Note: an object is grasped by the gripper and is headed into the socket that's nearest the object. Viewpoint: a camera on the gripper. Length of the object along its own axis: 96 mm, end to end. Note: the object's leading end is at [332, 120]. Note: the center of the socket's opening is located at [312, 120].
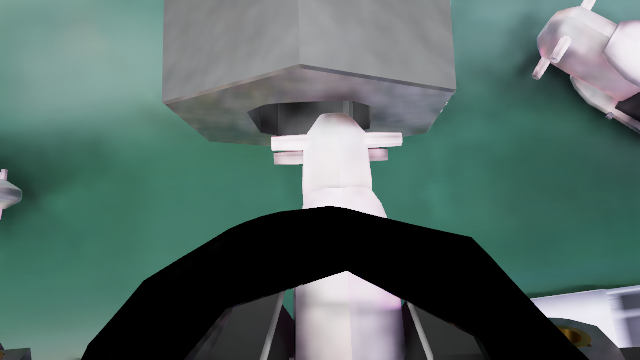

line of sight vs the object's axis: 74°
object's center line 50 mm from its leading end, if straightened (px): [338, 324]
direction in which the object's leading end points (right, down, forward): [-0.05, -0.99, 0.15]

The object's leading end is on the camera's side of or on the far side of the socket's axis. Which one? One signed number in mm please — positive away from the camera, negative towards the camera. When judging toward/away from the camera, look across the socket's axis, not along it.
-7
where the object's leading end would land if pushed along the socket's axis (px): [331, 112]
